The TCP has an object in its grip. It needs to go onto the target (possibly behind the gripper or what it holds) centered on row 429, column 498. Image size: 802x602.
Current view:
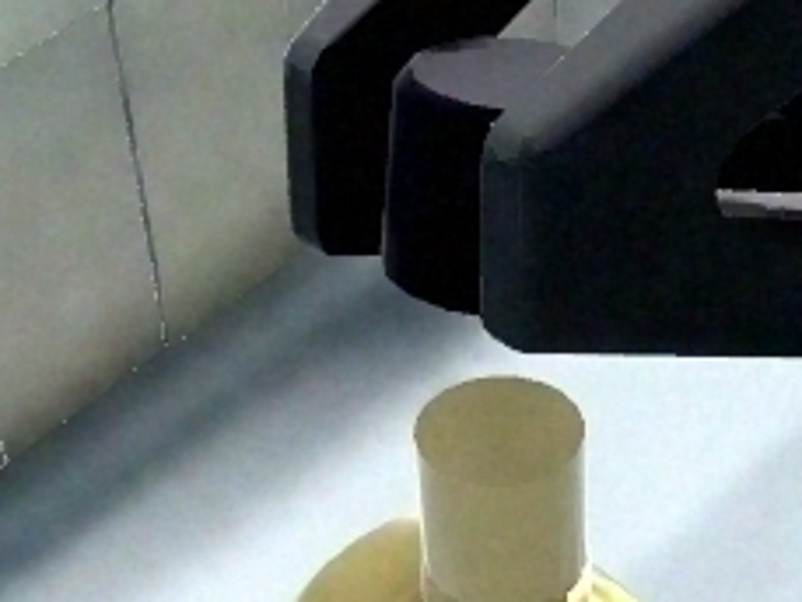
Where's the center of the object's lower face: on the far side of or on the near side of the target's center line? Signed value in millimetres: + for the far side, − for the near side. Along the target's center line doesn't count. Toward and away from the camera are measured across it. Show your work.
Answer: Leading end at [495, 273], target at [498, 429]
Gap along the axis ≈ 10.7 mm
Pushed straight on, it lands at [501, 398]
Its miss has a component of 30.9 px to the far side
Scale that way ≈ 9.52 px/mm
Offset = 30.9 / 9.52 = 3.2 mm
Final answer: 3.2
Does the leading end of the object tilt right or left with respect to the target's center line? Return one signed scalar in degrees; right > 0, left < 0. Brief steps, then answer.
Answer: Leading end at [495, 273]
10 mm back along its center line: [509, 131]
If it were straight, that would be at [488, 145]
The difference has a component of 21.1 px right
At about 15.96 px/mm, that's 21.1 / 15.96 = 1.3 mm
Its back end leans asin(1.3 / 10) = 7° that way, so its leading end points left
Final answer: -7
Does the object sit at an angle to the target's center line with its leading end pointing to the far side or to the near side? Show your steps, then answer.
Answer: Leading end at [495, 273]
10 mm back along its center line: [509, 131]
If it were straight, that would be at [488, 145]
The difference has a component of 16.1 px to the far side
At about 8.65 px/mm, that's 16.1 / 8.65 = 1.9 mm
Its back end leans asin(1.9 / 10) = 11° that way, so its leading end points to the near side
Final answer: near side
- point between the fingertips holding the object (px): [390, 200]
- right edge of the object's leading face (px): [611, 281]
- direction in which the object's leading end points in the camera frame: [-0.04, 0.89, 0.45]
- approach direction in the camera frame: [0.10, 0.79, 0.61]
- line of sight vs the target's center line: 49°
